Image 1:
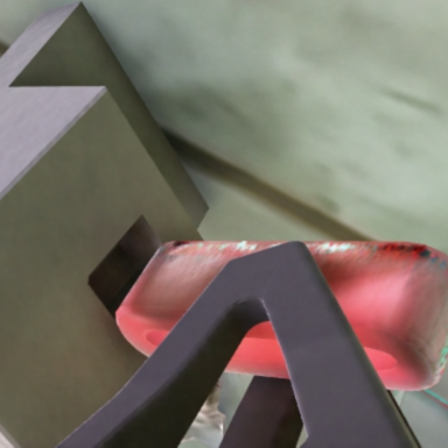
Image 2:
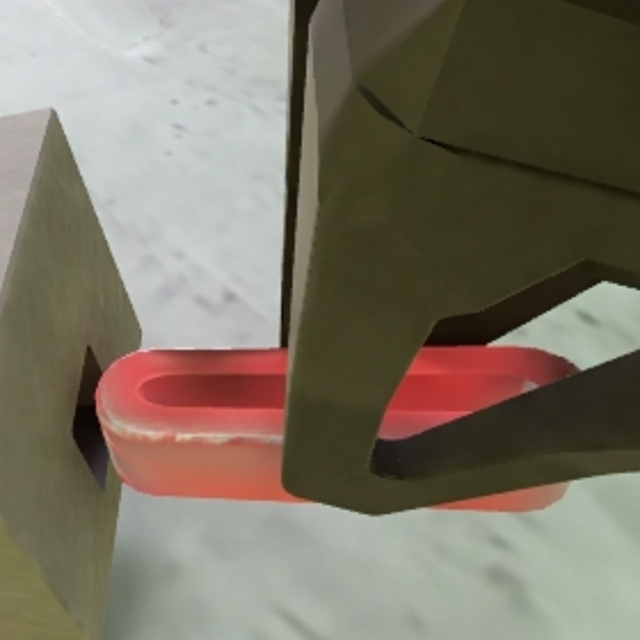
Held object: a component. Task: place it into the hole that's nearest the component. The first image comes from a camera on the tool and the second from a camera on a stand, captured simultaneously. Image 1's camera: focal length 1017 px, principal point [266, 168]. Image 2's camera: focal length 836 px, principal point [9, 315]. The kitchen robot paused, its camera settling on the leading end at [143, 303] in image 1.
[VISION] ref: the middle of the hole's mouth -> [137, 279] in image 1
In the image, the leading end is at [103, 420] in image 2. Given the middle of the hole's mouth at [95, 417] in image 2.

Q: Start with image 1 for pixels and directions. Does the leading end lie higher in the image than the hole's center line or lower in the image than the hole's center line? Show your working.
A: Leading end at [143, 303], hole at [137, 279]
Gap along the axis ≈ 2.7 mm
Pushed straight in, it lands at [134, 301]
Its miss has a component of 22.6 px toward the bottom of the picture
Scale that way ≈ 5.23 px/mm
Offset = 22.6 / 5.23 = 4.3 mm
Final answer: lower

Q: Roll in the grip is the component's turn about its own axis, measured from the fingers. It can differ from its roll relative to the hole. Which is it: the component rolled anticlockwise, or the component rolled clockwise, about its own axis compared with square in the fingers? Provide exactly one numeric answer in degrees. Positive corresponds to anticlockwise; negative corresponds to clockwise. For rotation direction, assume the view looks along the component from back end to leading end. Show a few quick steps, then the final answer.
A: Across its leading end, its midline runs from [121, 337] to [164, 271]
Square in the fingers, that would run from [120, 336] to [165, 271]
So it's rolled about 1° anticlockwise
Final answer: +1

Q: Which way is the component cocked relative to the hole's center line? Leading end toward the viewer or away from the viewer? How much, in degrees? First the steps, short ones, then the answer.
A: Leading end at [143, 303]
50 mm back along its center line: [365, 315]
If it were straight, that would be at [351, 347]
The difference has a component of 9.9 px away from the viewer
At about 3.72 px/mm, that's 9.9 / 3.72 = 2.7 mm
Its back end leans asin(2.7 / 50) = 3° that way, so its leading end points toward the viewer
Final answer: toward, 3°

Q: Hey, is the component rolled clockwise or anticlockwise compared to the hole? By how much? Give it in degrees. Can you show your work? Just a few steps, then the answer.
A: Across its leading end, its midline runs from [121, 337] to [164, 271]
Matched to the hole, that would run from [120, 336] to [165, 271]
So it's rolled about 1° anticlockwise
Final answer: anticlockwise, 1°

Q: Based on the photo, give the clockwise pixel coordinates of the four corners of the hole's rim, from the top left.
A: [142, 213], [185, 278], [133, 344], [85, 280]

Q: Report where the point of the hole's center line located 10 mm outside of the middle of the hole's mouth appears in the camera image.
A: [172, 285]

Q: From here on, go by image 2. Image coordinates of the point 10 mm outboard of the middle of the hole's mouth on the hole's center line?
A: [155, 415]

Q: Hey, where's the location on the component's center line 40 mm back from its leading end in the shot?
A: [378, 425]

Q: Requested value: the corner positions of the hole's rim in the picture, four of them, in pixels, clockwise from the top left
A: [87, 341], [117, 403], [103, 493], [70, 434]

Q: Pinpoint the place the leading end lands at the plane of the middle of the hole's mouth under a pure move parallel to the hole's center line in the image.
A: [87, 420]
